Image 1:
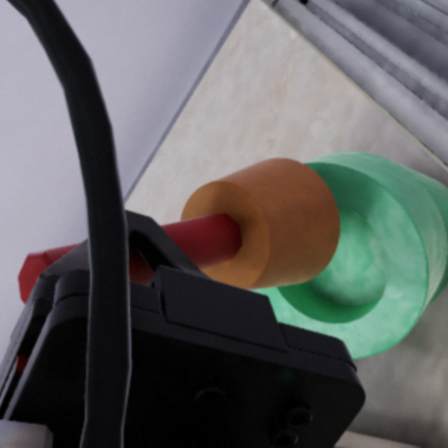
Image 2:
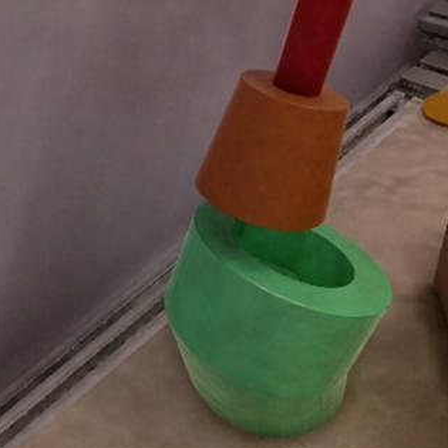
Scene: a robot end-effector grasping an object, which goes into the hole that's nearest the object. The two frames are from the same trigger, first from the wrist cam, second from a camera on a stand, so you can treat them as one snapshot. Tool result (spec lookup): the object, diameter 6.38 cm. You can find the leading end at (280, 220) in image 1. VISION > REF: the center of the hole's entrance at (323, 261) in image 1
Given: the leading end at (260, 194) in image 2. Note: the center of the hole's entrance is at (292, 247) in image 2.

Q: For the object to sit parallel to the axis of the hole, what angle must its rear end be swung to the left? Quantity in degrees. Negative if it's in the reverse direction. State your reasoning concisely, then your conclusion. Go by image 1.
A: Leading end at (280, 220)
50 mm back along its center line: (224, 235)
If it were straight, that would be at (232, 246)
The difference has a component of 8.4 px to the left
At about 2.04 px/mm, that's 8.4 / 2.04 = 4.1 mm
Its rear end leans asin(4.1 / 50) = 5° that way, so its leading end points to the right
Answer: -5
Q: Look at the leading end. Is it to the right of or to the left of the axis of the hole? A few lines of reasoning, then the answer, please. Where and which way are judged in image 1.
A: Leading end at (280, 220), hole at (323, 261)
Gap along the axis ≈ 24.9 mm
Pushed straight in, it lands at (300, 210)
Its miss has a component of 25.1 px to the left
Scale that way ≈ 1.78 px/mm
Offset = 25.1 / 1.78 = 14.1 mm
Answer: Left
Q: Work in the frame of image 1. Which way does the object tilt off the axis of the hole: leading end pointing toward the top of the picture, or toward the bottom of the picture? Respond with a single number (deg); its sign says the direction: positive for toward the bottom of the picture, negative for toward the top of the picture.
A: 5
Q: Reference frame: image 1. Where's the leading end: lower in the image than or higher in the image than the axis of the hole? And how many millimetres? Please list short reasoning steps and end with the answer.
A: Leading end at (280, 220), hole at (323, 261)
Gap along the axis ≈ 24.9 mm
Pushed straight in, it lands at (300, 210)
Its miss has a component of 47.2 px toward the top of the picture
Scale that way ≈ 1.81 px/mm
Offset = 47.2 / 1.81 = 26.1 mm
Answer: 26.1 mm higher
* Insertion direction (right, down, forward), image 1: [0.53, -0.10, 0.84]
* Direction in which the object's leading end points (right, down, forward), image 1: [0.59, -0.02, 0.80]
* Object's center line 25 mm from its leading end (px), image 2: (275, 146)
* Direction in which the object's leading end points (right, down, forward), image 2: [-0.21, 0.84, 0.51]
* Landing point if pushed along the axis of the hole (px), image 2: (241, 238)
